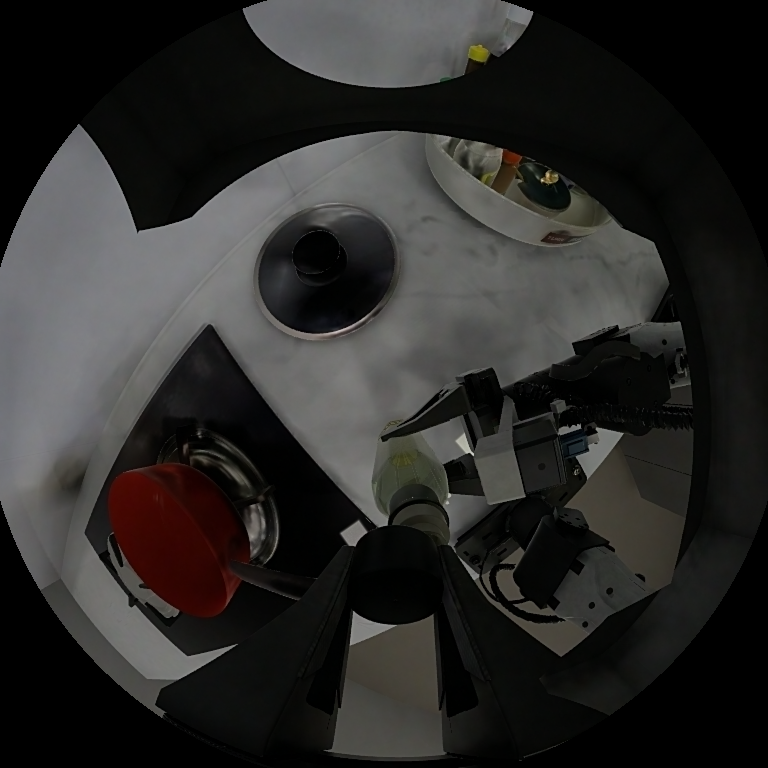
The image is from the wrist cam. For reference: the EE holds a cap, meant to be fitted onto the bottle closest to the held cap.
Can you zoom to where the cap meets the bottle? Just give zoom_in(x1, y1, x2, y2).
zoom_in(300, 450, 490, 640)
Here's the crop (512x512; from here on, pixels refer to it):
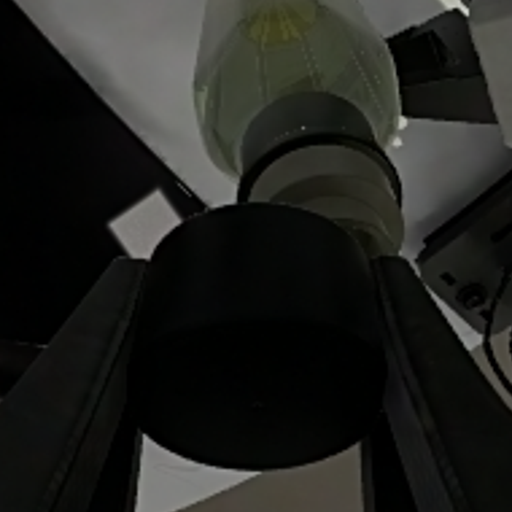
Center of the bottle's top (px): x=334, y=272
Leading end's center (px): x=257, y=285
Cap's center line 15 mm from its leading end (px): x=257, y=364
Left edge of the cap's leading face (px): x=146, y=291
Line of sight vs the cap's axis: 43°
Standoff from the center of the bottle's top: 7.9 mm
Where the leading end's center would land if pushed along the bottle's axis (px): x=257, y=255

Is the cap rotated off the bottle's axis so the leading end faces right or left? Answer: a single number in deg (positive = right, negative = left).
+1

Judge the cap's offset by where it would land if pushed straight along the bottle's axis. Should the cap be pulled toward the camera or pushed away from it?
pushed

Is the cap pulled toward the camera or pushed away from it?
pulled

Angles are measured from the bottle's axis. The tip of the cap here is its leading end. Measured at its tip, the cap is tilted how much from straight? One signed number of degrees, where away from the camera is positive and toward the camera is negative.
-7°

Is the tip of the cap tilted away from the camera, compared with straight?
No

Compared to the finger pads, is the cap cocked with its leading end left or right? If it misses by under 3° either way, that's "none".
none
